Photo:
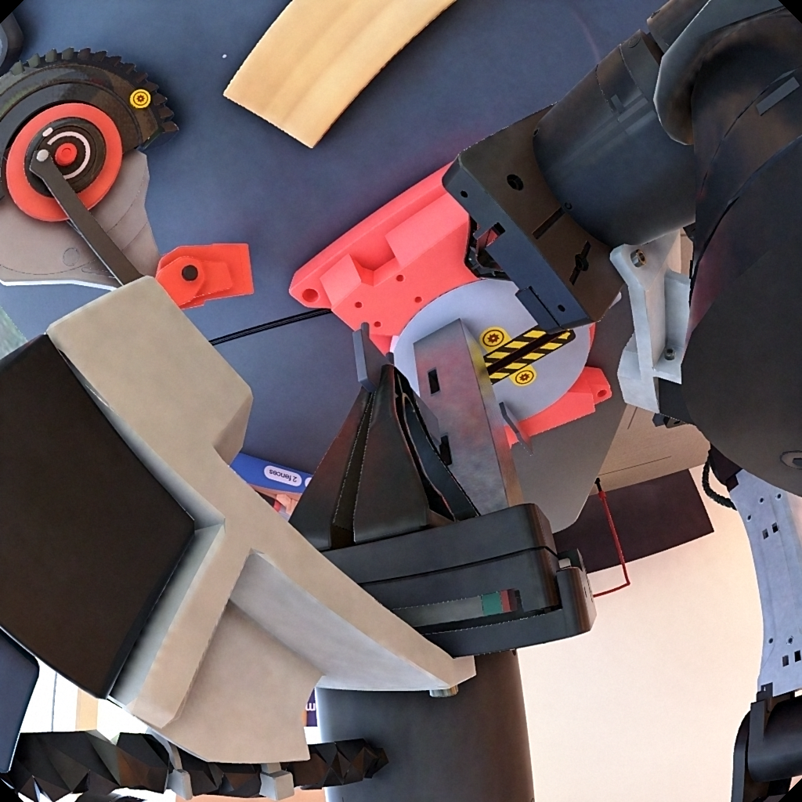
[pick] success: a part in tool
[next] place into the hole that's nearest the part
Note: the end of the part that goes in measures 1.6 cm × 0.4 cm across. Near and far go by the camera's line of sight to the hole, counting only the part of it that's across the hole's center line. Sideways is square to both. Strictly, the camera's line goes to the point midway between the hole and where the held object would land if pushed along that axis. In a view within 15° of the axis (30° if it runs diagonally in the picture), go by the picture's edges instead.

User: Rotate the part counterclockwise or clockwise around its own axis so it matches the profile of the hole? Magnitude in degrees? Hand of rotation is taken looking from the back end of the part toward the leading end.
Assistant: Counterclockwise, 1 degree
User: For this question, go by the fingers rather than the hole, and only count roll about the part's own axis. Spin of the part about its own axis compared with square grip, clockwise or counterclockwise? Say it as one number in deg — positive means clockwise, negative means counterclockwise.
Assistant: -1
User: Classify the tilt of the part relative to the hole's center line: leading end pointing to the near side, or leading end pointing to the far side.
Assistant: Far side
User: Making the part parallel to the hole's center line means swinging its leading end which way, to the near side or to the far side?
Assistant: Near side
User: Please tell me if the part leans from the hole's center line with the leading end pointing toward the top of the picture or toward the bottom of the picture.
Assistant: Down
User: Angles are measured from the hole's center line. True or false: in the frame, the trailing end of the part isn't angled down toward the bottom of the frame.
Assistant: True
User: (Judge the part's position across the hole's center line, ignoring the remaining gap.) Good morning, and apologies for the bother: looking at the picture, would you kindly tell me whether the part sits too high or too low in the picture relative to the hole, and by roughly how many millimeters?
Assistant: Too high, by 4 mm
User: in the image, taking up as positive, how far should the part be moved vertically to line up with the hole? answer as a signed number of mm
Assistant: -4 mm
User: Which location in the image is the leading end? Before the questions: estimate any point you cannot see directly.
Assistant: (436,432)
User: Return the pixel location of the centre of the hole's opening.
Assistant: (444,450)
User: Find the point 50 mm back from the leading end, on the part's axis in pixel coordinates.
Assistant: (380,371)
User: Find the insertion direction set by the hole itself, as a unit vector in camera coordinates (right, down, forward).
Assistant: [0.56, 0.52, 0.64]
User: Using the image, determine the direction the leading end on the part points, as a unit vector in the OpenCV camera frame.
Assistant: [0.49, 0.53, 0.69]
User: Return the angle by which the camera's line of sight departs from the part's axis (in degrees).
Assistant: 39 degrees
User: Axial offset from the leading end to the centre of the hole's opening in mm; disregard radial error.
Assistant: 12 mm
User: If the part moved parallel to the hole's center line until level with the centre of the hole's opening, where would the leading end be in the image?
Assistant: (448,443)
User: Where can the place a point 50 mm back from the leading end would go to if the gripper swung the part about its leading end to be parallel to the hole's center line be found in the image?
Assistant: (371,372)
